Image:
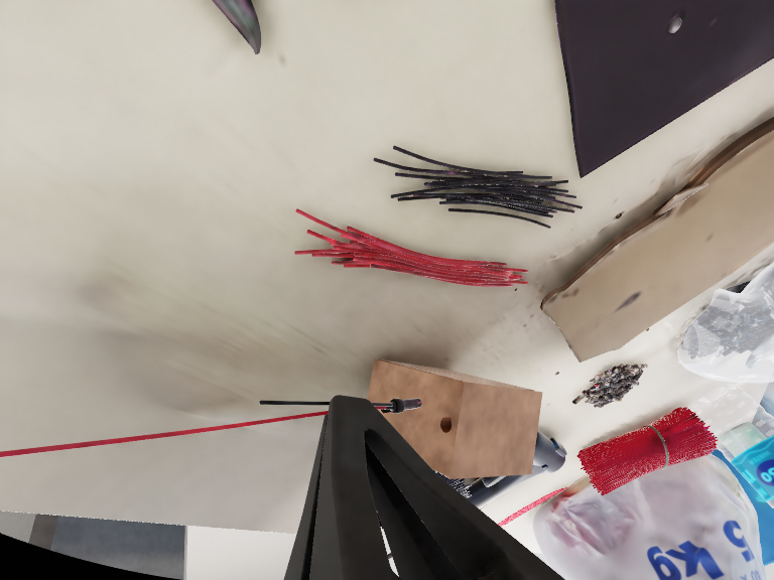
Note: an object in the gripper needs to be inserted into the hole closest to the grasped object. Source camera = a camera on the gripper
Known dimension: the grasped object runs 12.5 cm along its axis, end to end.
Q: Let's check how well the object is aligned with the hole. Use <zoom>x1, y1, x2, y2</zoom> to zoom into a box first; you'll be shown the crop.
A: <zoom>330, 350, 470, 490</zoom>
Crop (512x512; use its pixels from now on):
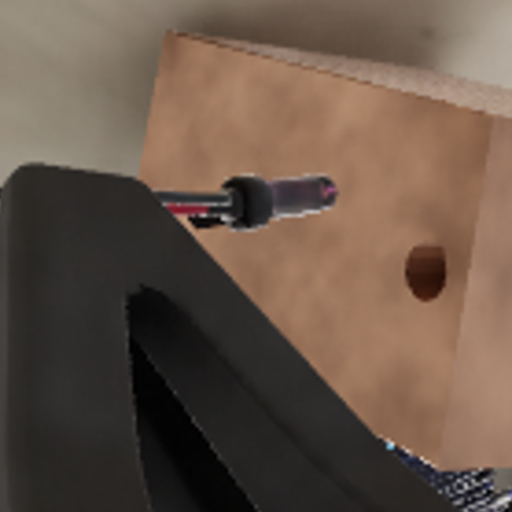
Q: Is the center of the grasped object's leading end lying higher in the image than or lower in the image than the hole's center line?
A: Higher
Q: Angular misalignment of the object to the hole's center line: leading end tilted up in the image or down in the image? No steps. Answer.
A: Up
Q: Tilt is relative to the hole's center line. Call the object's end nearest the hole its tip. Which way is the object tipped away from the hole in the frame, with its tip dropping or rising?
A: rising
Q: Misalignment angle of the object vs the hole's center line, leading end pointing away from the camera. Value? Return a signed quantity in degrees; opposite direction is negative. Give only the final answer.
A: 7
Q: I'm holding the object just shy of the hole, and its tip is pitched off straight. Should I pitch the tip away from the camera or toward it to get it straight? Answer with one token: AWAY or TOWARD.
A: TOWARD
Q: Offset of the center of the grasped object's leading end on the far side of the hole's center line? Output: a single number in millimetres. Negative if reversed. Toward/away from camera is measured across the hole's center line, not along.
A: 0.7
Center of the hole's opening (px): (427, 269)
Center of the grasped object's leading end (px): (328, 191)
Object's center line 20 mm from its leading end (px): (197, 206)
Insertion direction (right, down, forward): [0.79, 0.22, 0.57]
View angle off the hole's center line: 45°
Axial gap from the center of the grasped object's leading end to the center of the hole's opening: 14.8 mm
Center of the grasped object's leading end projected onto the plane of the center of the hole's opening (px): (424, 199)
